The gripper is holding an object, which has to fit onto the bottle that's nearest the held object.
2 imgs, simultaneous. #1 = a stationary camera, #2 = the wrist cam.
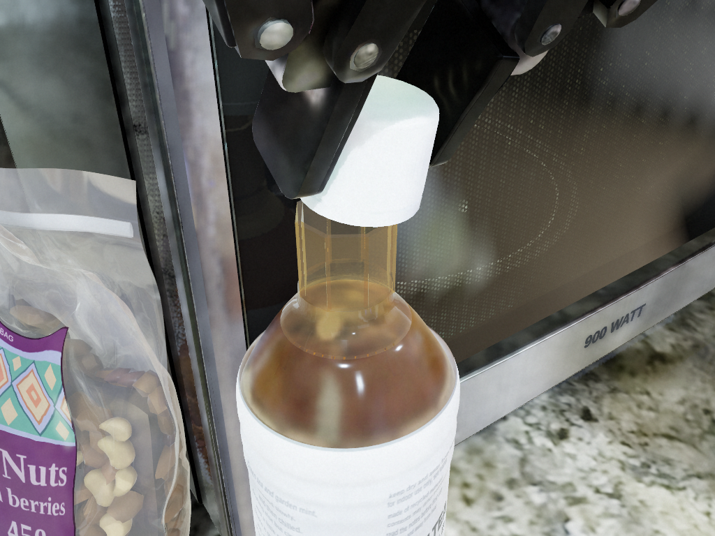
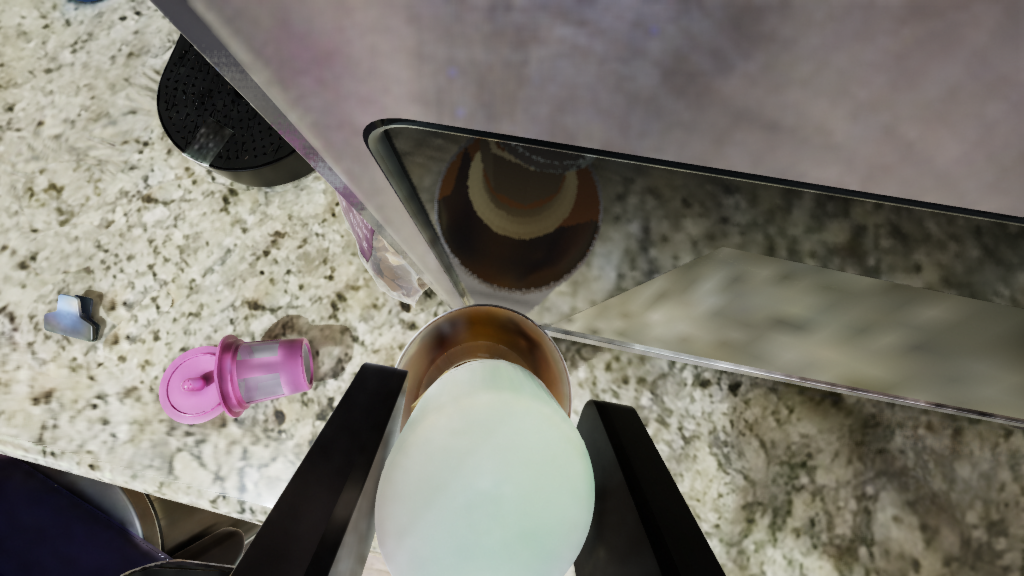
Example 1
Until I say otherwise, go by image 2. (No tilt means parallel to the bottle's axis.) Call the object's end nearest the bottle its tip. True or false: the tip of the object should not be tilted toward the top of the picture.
True
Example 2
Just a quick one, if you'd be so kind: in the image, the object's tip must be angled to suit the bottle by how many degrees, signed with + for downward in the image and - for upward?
+6°
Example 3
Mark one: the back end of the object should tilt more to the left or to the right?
left
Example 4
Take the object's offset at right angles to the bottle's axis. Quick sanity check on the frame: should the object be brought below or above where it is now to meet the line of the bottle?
Above
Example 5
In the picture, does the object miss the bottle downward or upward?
It misses downward in the picture.
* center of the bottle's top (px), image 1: (345, 211)
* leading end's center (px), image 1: (358, 193)
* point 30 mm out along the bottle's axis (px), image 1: (344, 89)
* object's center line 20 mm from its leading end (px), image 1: (370, 114)
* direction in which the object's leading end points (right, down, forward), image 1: [-0.13, 0.81, 0.57]
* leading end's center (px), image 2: (485, 438)
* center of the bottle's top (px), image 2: (469, 429)
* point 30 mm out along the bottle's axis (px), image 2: (453, 474)
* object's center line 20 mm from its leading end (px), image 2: (493, 482)
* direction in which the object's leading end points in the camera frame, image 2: [-0.13, 0.06, 0.99]
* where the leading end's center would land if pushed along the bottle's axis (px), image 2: (486, 434)
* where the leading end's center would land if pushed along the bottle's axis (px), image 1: (358, 207)
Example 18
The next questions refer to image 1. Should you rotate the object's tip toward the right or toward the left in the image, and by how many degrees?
Toward the right, 8°
